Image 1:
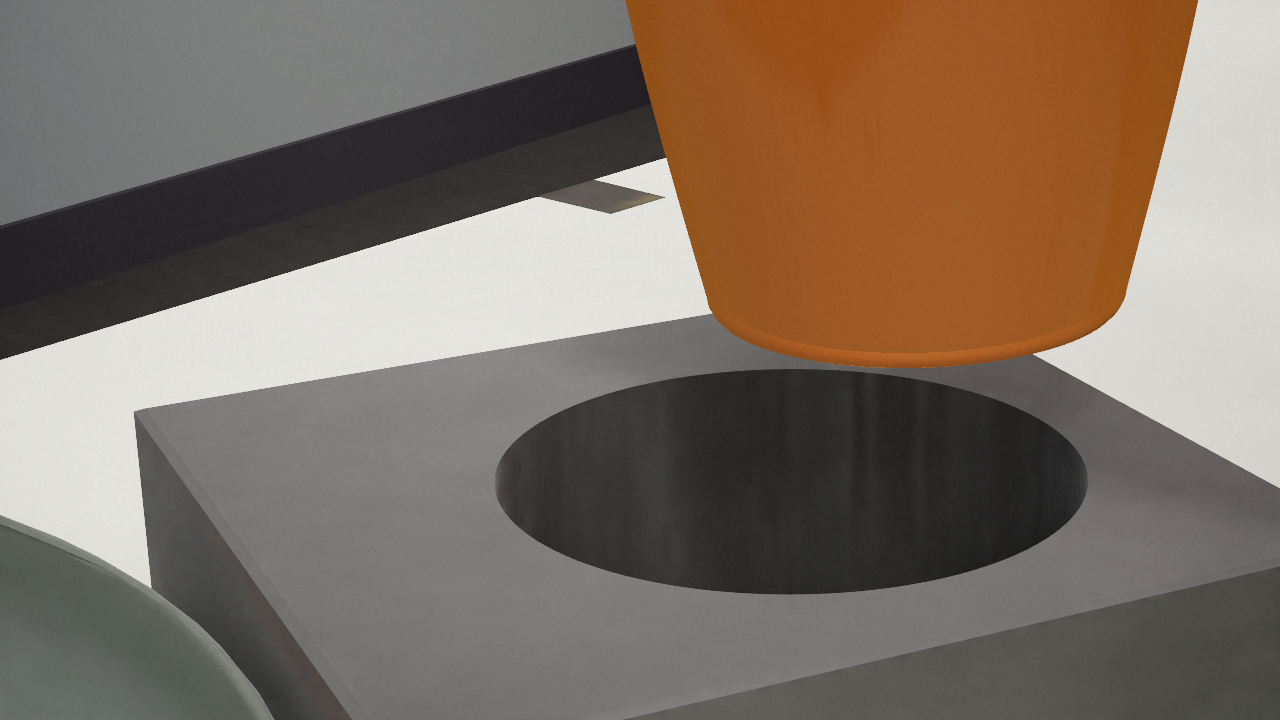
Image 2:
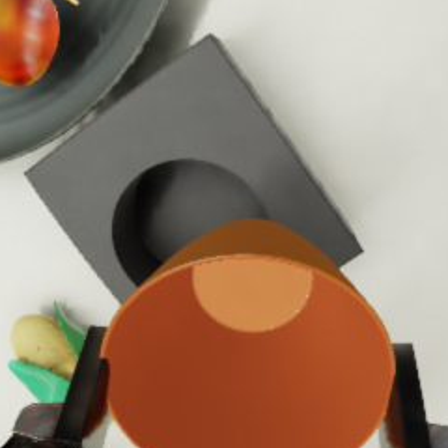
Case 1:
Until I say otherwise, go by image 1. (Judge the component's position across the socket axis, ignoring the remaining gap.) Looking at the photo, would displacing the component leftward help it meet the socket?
Yes
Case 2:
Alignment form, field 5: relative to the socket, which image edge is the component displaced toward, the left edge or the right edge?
Right edge
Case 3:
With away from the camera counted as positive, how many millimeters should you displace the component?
-25.2 mm
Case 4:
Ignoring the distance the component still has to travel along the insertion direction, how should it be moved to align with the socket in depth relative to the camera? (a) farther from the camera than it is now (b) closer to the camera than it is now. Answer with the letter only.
b
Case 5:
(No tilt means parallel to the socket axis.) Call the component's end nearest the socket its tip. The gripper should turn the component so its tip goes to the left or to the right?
So the tip goes to the left.
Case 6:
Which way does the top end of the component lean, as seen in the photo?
Left
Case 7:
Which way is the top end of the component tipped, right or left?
It's tipped left.
